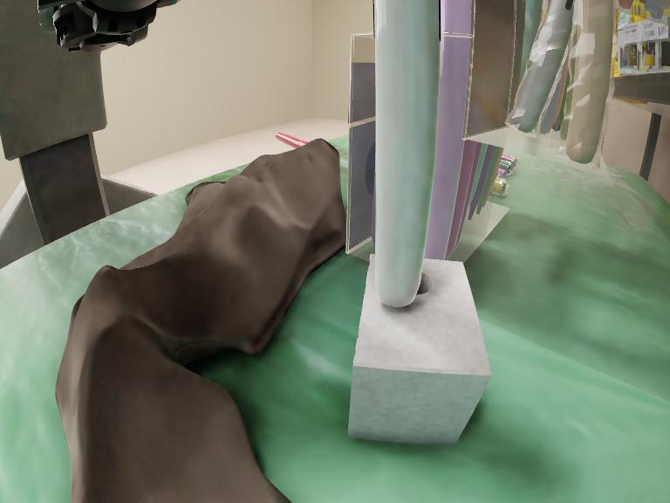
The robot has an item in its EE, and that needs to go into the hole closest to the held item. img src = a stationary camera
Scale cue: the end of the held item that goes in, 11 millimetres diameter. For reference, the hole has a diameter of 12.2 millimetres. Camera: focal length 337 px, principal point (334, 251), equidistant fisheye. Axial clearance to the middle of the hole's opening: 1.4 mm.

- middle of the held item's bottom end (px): (395, 299)
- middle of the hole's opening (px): (410, 281)
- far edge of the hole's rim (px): (412, 269)
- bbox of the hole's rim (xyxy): [388, 269, 432, 295]
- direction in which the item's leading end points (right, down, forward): [0.03, 0.85, 0.52]
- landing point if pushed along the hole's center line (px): (395, 303)

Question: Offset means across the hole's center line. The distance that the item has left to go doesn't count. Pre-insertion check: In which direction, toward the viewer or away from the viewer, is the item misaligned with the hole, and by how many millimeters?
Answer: Toward the viewer, 10.8 mm

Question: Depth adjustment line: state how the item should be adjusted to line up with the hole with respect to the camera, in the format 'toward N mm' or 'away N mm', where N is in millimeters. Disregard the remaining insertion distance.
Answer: away 10.8 mm

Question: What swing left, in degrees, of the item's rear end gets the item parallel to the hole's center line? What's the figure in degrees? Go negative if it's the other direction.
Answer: -2

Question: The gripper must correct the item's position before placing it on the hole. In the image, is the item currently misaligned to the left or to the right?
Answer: To the left

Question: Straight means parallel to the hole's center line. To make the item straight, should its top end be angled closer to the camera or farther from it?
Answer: It should be angled farther from the camera.
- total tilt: 3°
